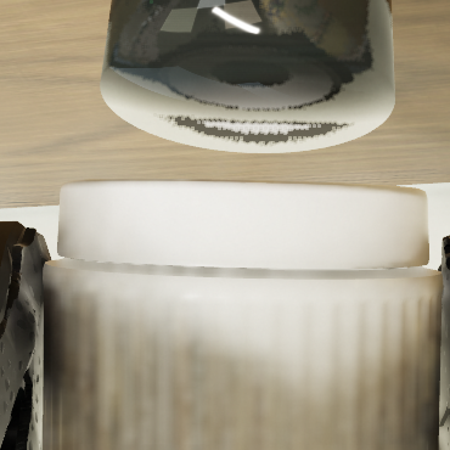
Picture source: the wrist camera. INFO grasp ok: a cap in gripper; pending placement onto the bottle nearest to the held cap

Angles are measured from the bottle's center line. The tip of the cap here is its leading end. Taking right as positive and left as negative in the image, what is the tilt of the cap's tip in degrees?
-2°
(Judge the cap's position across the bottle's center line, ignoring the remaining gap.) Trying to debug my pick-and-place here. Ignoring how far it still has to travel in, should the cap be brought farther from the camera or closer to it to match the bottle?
Closer
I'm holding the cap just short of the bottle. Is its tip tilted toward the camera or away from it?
Toward the camera.
